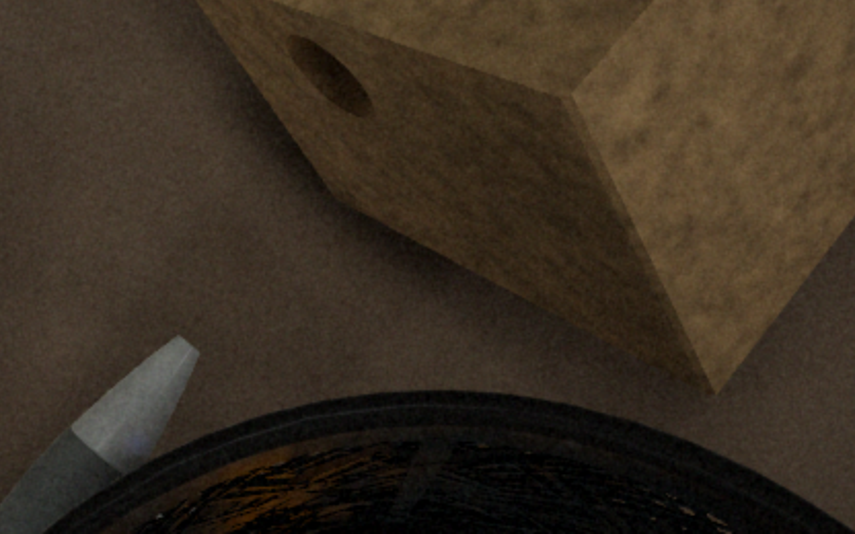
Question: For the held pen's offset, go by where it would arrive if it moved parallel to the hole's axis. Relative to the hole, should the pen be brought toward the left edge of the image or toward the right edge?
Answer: It should be brought toward the left edge.
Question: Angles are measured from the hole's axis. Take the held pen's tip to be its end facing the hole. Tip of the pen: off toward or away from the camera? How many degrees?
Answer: Toward, 4°
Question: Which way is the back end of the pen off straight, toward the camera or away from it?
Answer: Away from the camera, by 4°.
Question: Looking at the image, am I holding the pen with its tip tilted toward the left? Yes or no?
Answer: Yes
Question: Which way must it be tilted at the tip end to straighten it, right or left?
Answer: right
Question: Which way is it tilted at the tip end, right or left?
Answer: left
